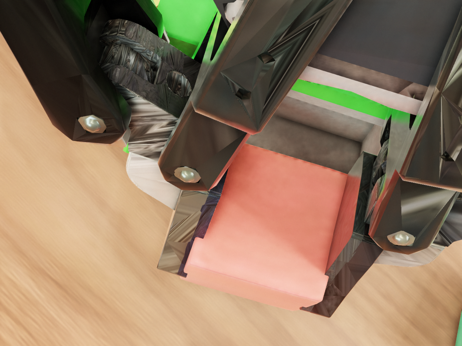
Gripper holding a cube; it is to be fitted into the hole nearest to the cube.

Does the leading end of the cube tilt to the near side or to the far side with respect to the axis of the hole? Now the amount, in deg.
16° to the near side

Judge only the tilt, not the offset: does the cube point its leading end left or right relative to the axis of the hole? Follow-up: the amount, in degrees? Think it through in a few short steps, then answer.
Leading end at (277, 171)
20 mm back along its center line: (255, 253)
If it were straight, that would be at (260, 246)
The difference has a component of 3.6 px left
At about 4.49 px/mm, that's 3.6 / 4.49 = 0.8 mm
Its back end leans asin(0.8 / 20) = 2° that way, so its leading end points right
Final answer: 2° right

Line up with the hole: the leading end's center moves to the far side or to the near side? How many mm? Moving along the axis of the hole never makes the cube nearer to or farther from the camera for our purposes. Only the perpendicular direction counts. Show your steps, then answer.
Leading end at (277, 171), hole at (314, 149)
Gap along the axis ≈ 4.4 mm
Pushed straight in, it lands at (280, 156)
Its miss has a component of 14.1 px to the far side
Scale that way ≈ 2.39 px/mm
Offset = 14.1 / 2.39 = 5.9 mm
Final answer: 5.9 mm to the near side

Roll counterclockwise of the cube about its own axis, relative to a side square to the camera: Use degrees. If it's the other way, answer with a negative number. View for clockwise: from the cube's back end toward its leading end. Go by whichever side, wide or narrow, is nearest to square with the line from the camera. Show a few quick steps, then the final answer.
Across its leading end, its midline runs from (217, 153) to (336, 189)
Square to the camera, that would run from (216, 155) to (338, 187)
So it's rolled about 6° clockwise
Final answer: -6

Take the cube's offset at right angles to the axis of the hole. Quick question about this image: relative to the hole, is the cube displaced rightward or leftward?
It's displaced leftward.

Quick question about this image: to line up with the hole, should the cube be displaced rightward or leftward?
It should be displaced rightward.
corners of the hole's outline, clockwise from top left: (269, 90), (403, 133), (352, 199), (236, 162)
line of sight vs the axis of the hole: 56°
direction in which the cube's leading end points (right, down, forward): [0.26, -0.93, 0.25]
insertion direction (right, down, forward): [0.22, -0.83, 0.52]
